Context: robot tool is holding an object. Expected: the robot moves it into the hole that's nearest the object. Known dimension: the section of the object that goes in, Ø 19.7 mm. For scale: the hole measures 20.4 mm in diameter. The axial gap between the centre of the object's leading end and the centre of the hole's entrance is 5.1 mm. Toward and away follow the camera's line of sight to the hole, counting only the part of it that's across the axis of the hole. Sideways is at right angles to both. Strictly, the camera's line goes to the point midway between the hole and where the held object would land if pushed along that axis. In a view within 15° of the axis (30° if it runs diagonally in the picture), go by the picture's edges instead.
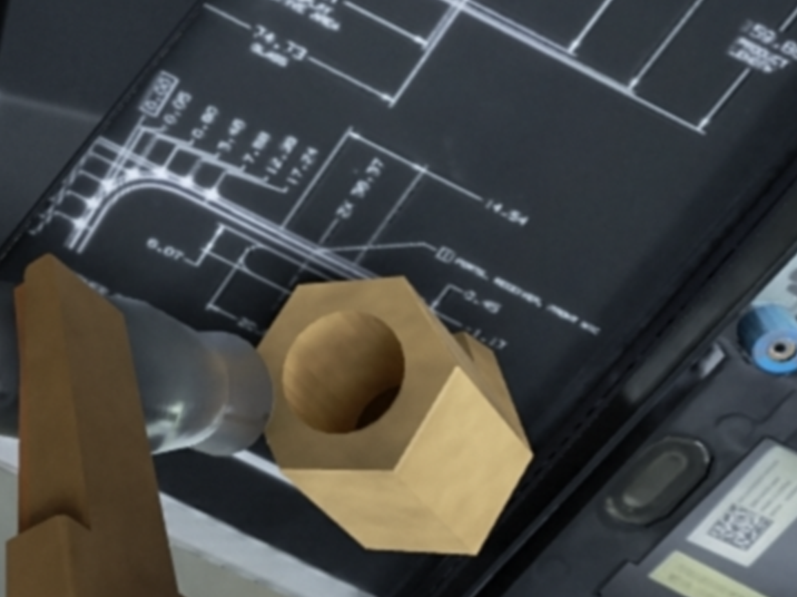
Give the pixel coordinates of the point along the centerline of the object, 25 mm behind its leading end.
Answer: (150, 382)

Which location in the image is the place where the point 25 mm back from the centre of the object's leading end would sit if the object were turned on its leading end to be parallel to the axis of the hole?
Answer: (152, 322)

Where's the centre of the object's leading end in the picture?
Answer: (231, 394)

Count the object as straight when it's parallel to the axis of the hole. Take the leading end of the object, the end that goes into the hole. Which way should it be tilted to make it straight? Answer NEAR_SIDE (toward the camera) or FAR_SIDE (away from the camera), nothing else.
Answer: NEAR_SIDE

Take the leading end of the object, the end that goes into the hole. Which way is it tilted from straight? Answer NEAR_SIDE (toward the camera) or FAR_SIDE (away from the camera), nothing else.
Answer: FAR_SIDE

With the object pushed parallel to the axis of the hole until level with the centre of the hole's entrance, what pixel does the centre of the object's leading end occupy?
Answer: (245, 408)

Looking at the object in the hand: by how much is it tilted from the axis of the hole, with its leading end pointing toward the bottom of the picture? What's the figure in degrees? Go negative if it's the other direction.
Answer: -14

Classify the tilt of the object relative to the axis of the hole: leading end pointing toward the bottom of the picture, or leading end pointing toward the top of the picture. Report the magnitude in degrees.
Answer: 14° up

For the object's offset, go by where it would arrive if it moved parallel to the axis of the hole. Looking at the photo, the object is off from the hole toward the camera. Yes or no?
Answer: No

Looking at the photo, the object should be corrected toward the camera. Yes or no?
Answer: Yes

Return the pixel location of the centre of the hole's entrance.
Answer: (342, 370)

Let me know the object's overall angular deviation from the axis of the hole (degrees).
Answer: 20
